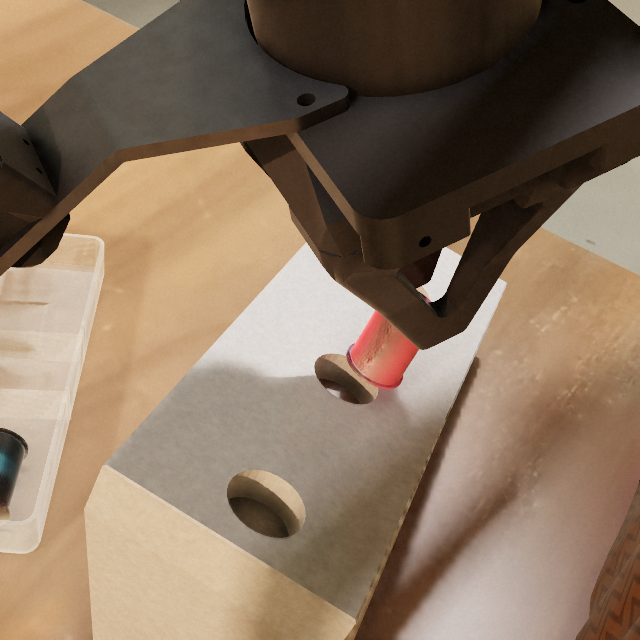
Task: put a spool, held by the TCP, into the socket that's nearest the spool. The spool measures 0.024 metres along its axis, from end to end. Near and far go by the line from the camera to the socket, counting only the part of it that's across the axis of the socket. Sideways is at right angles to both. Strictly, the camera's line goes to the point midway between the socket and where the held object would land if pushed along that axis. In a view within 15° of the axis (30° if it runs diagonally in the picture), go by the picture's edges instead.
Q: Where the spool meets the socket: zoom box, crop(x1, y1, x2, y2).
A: crop(300, 300, 460, 460)
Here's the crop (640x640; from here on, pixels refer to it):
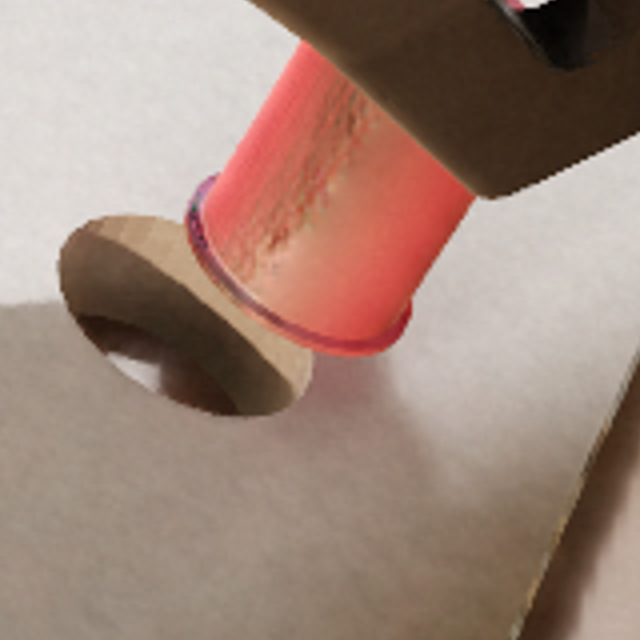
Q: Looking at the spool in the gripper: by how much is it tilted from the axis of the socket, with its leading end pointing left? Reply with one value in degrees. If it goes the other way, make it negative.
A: +1
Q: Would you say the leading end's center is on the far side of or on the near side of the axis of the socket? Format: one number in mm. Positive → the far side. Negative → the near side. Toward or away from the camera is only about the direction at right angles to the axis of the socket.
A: +5.7
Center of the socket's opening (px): (187, 313)
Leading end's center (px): (295, 270)
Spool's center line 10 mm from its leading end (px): (358, 168)
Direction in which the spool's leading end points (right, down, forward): [-0.41, 0.73, 0.55]
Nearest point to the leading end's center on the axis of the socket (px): (210, 274)
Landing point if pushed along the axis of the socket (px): (272, 309)
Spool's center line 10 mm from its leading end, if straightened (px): (356, 167)
